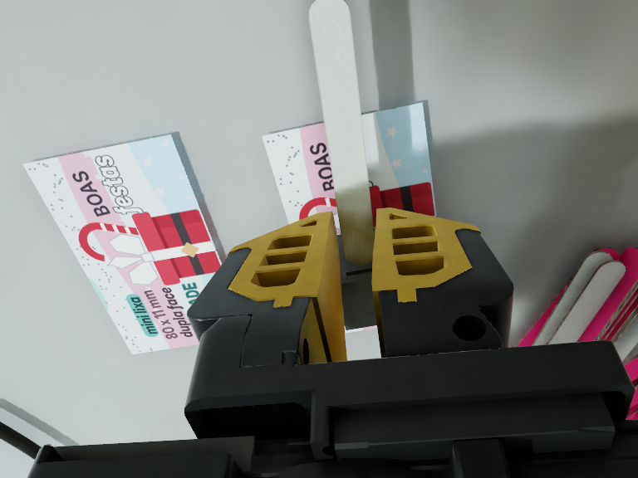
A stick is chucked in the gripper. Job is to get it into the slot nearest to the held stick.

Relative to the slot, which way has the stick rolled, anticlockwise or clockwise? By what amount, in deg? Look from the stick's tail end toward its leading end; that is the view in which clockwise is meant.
0 degrees
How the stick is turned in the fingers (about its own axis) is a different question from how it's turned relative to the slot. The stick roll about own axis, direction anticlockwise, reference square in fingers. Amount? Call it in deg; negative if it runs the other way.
+3
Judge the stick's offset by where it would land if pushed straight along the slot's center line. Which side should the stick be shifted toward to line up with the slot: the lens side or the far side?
the lens side
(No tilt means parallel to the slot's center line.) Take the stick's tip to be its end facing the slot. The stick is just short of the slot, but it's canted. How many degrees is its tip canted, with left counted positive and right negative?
+4°
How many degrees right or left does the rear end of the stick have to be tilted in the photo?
4° left.
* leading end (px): x=361, y=263
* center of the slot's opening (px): x=362, y=271
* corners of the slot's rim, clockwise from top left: x=345, y=272, x=379, y=266, x=380, y=270, x=346, y=276
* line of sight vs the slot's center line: 51 degrees
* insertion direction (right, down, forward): [0.22, 0.79, 0.57]
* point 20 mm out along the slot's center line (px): x=351, y=220
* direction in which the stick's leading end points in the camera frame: [0.14, 0.81, 0.57]
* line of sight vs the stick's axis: 52 degrees
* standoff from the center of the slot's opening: 1.3 mm
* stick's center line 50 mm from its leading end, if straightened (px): x=328, y=120
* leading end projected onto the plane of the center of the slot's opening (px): x=362, y=266
